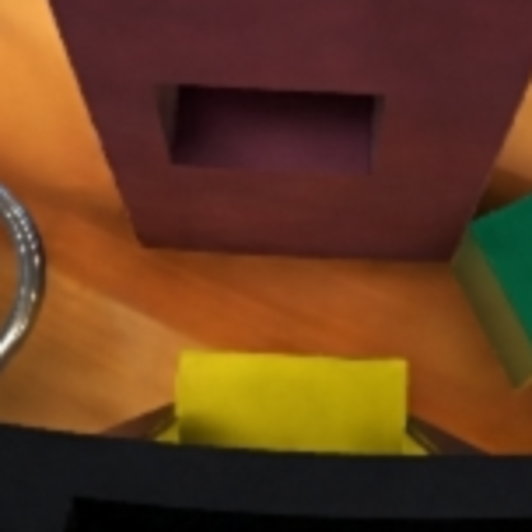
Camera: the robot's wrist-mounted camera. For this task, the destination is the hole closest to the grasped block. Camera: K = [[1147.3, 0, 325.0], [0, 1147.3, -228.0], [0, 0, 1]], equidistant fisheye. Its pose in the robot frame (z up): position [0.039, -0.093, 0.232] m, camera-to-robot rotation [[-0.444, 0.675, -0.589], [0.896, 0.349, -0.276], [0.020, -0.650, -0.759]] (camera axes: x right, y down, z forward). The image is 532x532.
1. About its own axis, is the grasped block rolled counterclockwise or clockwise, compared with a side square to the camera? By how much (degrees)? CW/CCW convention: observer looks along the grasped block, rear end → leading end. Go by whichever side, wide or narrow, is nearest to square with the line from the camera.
counterclockwise, 2°
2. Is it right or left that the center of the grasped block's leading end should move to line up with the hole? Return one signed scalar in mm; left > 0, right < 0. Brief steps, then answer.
Leading end at (295, 363), hole at (269, 133)
Gap along the axis ≈ 34.7 mm
Pushed straight in, it lands at (305, 141)
Its miss has a component of 36.7 px right
Scale that way ≈ 6.65 px/mm
Offset = 36.7 / 6.65 = 5.5 mm
Answer: 5.5
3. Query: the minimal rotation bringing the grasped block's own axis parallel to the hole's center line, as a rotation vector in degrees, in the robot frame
[3, -6, 0]
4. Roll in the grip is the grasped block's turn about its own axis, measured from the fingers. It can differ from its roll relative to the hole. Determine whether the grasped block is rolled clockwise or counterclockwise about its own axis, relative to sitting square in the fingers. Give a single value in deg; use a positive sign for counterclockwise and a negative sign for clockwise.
2
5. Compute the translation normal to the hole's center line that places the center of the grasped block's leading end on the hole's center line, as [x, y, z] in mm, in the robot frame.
[2.3, -5.0, 2.5]
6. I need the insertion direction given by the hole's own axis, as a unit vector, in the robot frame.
[-0.91, -0.41, 0.00]
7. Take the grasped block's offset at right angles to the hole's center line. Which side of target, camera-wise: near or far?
Far.
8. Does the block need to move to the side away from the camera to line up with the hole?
No
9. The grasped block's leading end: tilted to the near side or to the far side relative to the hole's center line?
near side
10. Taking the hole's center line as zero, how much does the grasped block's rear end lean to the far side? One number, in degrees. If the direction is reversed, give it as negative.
6
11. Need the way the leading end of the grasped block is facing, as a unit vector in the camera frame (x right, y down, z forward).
[0.04, -0.83, 0.56]
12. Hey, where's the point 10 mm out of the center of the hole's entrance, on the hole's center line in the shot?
(265, 195)
